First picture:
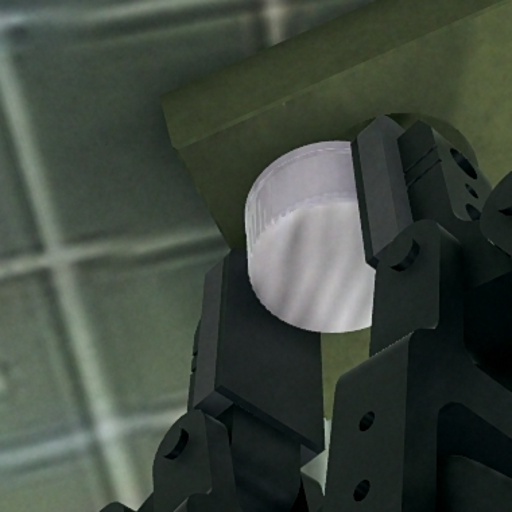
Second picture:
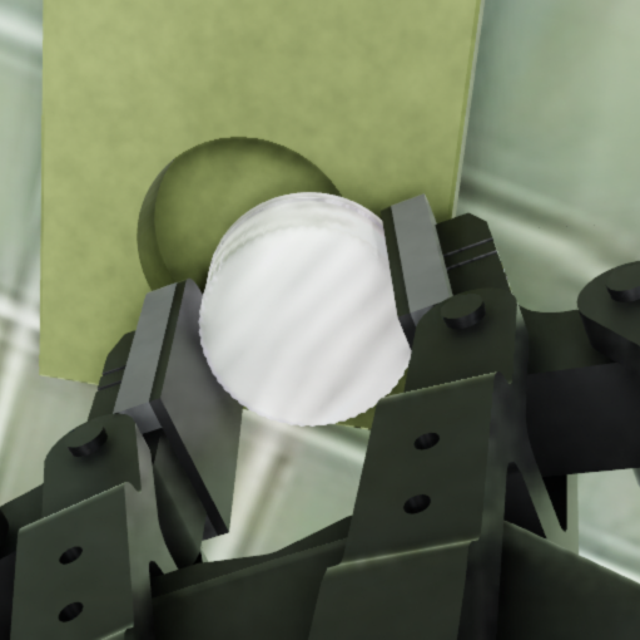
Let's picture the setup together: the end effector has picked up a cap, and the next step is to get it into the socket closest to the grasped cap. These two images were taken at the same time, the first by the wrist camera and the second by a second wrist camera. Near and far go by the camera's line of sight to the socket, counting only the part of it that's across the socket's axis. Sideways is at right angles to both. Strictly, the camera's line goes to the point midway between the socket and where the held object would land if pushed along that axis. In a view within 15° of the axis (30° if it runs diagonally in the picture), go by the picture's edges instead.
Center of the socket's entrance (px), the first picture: (390, 196)
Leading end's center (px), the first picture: (331, 212)
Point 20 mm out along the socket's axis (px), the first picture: (423, 259)
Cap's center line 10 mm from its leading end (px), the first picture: (337, 247)
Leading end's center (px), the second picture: (309, 289)
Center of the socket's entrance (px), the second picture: (245, 247)
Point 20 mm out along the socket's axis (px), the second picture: (214, 293)
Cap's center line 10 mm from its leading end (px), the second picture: (308, 315)
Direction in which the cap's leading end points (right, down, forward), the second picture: [0.05, -0.37, 0.93]
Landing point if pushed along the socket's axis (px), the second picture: (312, 283)
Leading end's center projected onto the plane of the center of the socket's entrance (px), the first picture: (328, 204)

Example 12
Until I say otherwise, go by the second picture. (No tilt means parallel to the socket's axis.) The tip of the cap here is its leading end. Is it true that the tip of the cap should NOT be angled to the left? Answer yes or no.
yes

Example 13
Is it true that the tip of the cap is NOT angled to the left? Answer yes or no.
no

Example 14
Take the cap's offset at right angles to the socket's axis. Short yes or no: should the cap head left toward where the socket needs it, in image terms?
Yes

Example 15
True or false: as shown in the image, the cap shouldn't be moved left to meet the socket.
False

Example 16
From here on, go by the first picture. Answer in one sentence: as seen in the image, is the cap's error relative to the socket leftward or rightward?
Its error is leftward.

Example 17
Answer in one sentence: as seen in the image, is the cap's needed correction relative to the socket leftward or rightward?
Its needed correction is rightward.
